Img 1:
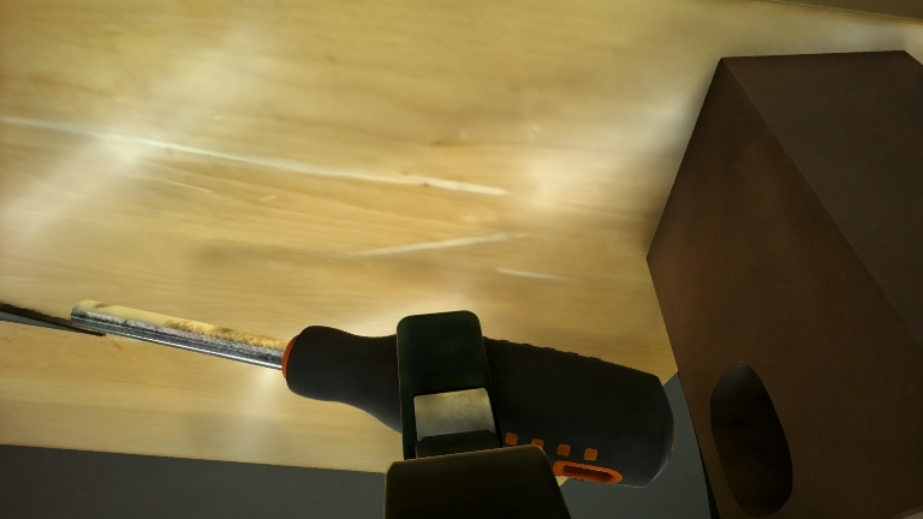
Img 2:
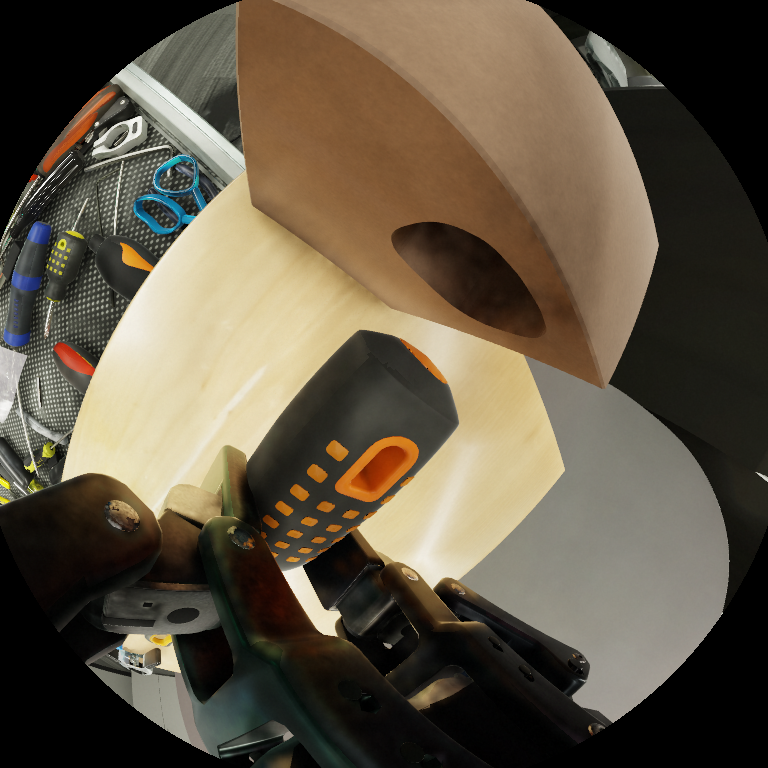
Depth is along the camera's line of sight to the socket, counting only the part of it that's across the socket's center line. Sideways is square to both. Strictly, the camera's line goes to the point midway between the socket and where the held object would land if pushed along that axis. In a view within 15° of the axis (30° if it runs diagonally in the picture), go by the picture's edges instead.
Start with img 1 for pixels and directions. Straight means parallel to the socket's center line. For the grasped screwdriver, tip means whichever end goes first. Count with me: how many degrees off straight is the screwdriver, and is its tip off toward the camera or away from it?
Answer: 2 degrees, toward the camera.

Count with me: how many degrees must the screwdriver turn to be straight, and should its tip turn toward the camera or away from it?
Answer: 2 degrees, away from the camera.

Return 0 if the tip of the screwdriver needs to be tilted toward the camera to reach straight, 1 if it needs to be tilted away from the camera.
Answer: 1

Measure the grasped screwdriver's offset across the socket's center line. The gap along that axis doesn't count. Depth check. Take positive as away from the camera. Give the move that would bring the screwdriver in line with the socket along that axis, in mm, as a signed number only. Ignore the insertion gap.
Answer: -4

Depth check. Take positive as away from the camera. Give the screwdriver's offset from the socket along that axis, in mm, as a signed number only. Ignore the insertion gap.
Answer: +4

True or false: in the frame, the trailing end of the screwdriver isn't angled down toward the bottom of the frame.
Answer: True

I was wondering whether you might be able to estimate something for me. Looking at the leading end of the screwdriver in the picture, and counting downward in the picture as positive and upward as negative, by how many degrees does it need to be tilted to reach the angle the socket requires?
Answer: -11°

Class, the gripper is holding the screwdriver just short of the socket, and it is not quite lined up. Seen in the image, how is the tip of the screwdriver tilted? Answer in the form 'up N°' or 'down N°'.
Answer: down 11°
